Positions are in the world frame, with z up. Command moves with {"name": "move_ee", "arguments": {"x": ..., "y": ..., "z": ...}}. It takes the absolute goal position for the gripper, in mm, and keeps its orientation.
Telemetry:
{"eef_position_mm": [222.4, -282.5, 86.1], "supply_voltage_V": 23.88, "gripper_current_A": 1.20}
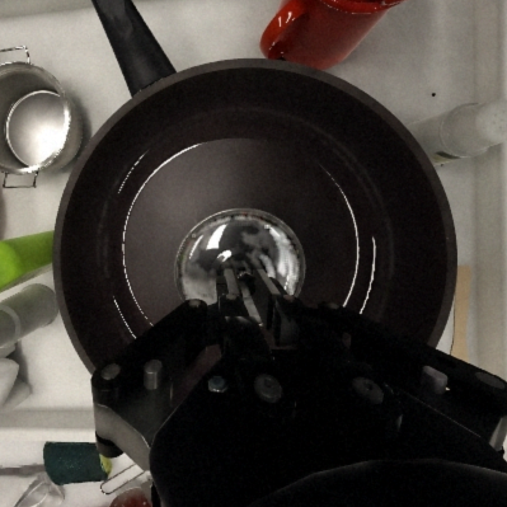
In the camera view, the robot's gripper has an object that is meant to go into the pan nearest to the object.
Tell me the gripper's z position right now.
86.1
